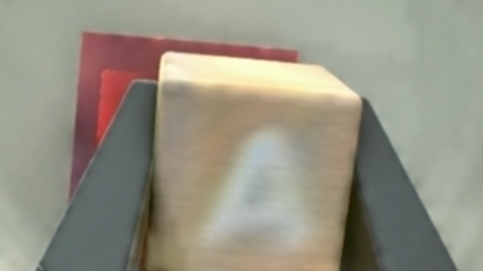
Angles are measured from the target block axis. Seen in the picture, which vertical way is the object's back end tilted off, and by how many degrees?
Down, 12°
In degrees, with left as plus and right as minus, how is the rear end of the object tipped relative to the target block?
-4°
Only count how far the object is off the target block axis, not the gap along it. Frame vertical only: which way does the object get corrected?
Toward the bottom
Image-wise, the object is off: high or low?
High
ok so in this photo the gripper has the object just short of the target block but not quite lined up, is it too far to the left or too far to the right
too far to the right
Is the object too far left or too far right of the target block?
right
